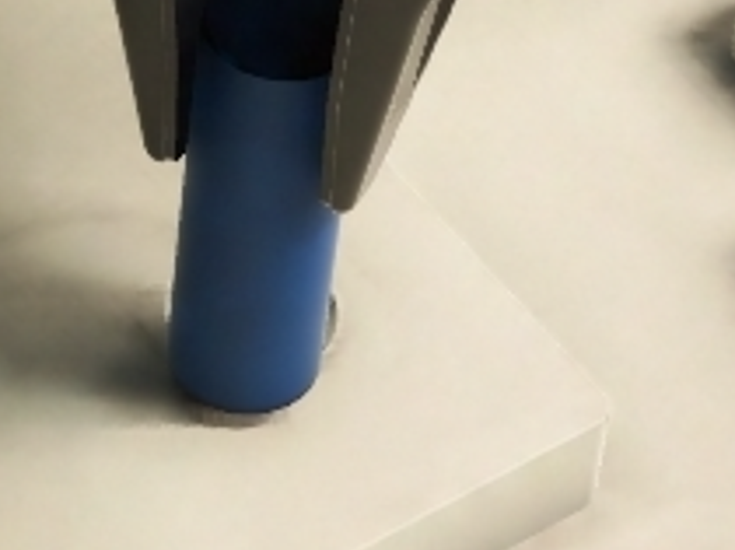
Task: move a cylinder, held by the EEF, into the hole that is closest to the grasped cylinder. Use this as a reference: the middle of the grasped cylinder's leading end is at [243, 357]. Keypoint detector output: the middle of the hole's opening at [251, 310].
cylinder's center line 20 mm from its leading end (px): [259, 225]
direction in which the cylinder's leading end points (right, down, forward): [-0.08, 0.66, 0.75]
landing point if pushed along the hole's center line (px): [242, 367]
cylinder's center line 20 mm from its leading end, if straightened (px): [254, 225]
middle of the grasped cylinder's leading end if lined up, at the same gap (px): [252, 300]
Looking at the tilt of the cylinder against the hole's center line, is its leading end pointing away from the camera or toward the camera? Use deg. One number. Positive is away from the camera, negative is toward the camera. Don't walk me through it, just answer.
0
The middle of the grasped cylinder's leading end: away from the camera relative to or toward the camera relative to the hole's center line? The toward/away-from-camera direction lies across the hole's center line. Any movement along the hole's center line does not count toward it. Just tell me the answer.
toward
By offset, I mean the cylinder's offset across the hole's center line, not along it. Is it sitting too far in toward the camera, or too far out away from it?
Too far in toward the camera
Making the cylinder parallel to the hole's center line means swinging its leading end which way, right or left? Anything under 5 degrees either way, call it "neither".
neither
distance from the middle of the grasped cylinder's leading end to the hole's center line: 7.6 mm
